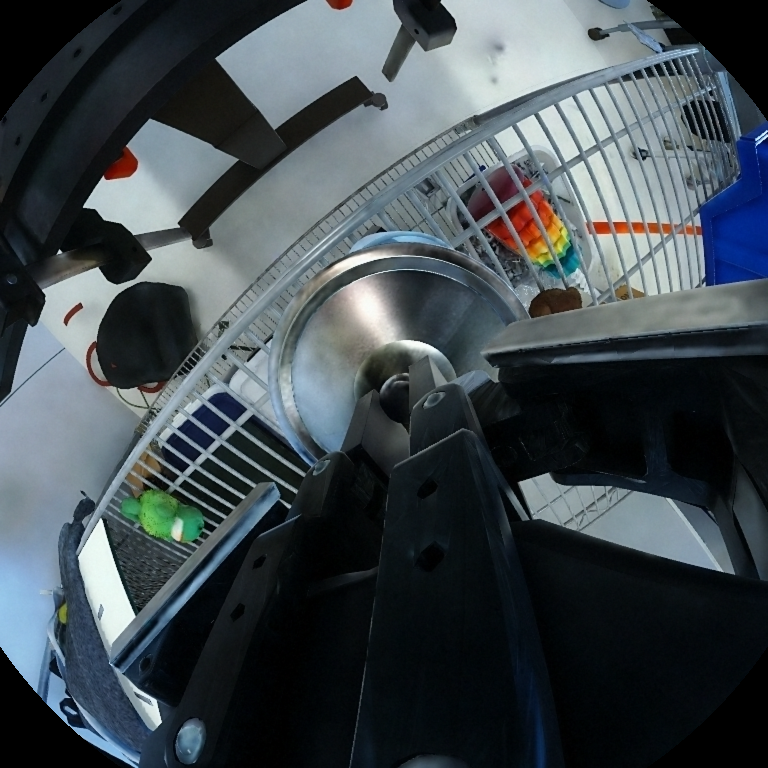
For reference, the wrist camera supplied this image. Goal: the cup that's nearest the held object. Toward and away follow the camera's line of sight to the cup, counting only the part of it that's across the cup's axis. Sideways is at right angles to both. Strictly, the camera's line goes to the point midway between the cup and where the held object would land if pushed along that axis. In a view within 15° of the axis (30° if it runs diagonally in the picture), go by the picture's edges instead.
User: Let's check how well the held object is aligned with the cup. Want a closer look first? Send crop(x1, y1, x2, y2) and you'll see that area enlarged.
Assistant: crop(180, 150, 540, 510)
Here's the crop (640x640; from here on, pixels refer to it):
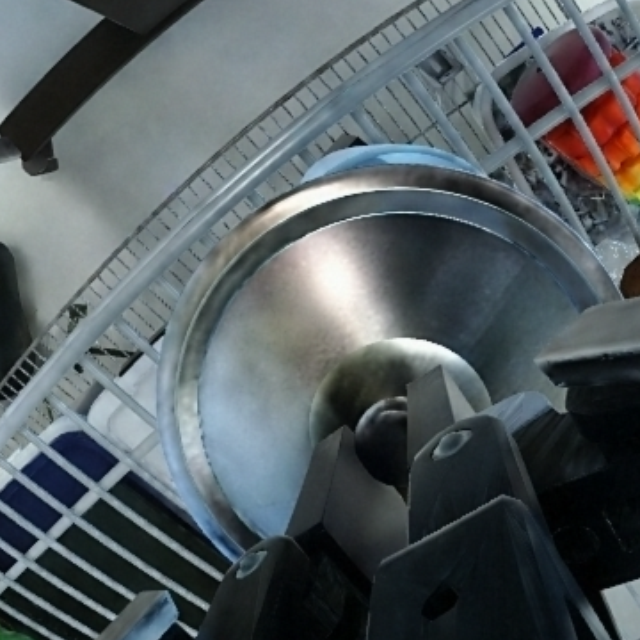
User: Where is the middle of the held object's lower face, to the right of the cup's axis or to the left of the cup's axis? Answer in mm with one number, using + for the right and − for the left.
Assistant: -15.1
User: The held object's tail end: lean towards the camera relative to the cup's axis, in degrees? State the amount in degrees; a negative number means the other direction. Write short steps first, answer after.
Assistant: Leading end at (401, 421)
10 mm back along its center line: (402, 441)
If it were straight, that would be at (413, 449)
The difference has a component of 11.3 px nearer to the camera
At about 4.4 px/mm, that's 11.3 / 4.4 = 2.6 mm
Its tail end leans asin(2.6 / 10) = 15° that way, so its leading end points further from the camera
Answer: +15
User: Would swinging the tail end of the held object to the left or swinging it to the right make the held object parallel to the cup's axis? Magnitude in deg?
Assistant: 5 degrees right
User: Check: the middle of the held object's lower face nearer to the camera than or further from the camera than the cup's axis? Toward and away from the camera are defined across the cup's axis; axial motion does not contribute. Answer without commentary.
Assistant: Further
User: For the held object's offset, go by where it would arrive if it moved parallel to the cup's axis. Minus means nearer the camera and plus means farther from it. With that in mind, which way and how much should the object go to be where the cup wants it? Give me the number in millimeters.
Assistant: -22.4 mm
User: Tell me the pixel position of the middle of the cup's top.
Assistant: (404, 269)
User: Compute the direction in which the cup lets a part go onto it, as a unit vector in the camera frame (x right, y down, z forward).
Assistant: [-0.16, -0.51, 0.84]
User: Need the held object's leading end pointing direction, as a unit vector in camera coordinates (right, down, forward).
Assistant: [0.04, -0.35, 0.93]
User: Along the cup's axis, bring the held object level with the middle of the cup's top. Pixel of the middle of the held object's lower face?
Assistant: (388, 389)
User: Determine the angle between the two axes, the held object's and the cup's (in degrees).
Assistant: 16
